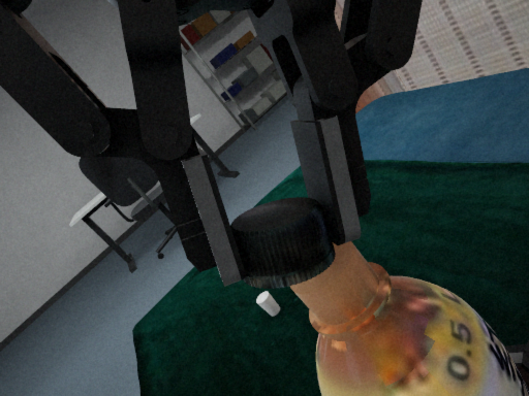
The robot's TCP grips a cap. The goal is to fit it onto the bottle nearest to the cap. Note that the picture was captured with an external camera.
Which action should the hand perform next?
Tilt the cap's back end 23° to the left, pivoting on its lower end. Move the cap 7.7 mm to the right and 2.2 mm further from the camera. Then push it straight on.
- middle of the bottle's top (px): (320, 263)
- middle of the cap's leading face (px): (287, 263)
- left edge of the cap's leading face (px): (242, 279)
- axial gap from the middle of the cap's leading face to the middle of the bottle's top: 8.8 mm
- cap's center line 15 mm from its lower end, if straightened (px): (258, 229)
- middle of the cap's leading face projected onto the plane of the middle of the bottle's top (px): (304, 282)
